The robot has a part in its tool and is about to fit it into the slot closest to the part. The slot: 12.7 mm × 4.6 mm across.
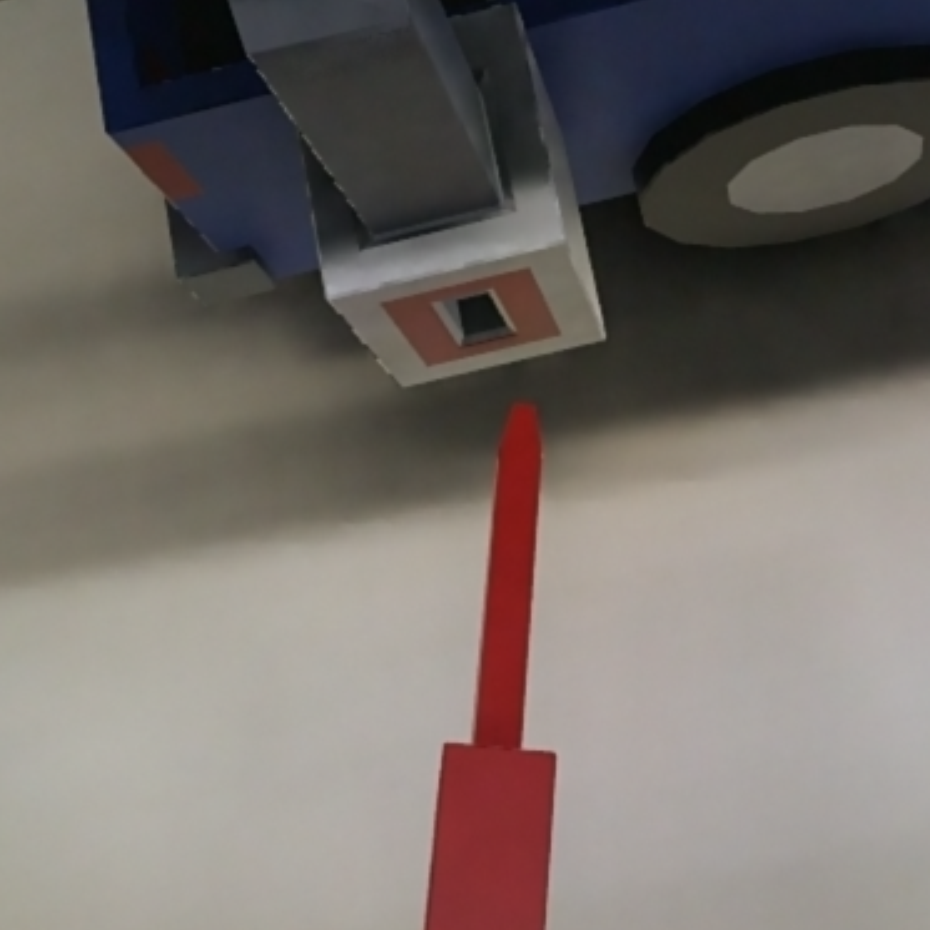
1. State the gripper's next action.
Tilt the part's rear end 14° right and 14° to the far side, pivoting on its leading end. Roll it 14° counterclockwise, as seen from its rear end. Shift the part 2.6 mm left. Then slide it straight in.
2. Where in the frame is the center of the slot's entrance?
[474, 318]
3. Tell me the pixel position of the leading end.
[522, 418]
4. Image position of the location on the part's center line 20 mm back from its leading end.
[505, 614]
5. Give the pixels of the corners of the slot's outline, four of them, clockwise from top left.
[435, 303], [488, 291], [511, 332], [461, 343]
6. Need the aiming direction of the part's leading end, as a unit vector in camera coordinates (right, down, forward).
[0.07, -0.88, 0.48]
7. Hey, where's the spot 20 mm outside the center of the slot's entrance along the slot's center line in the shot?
[513, 520]
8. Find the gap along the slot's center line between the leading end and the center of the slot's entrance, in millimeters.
10.5
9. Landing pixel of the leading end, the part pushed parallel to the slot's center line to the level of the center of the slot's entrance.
[501, 313]
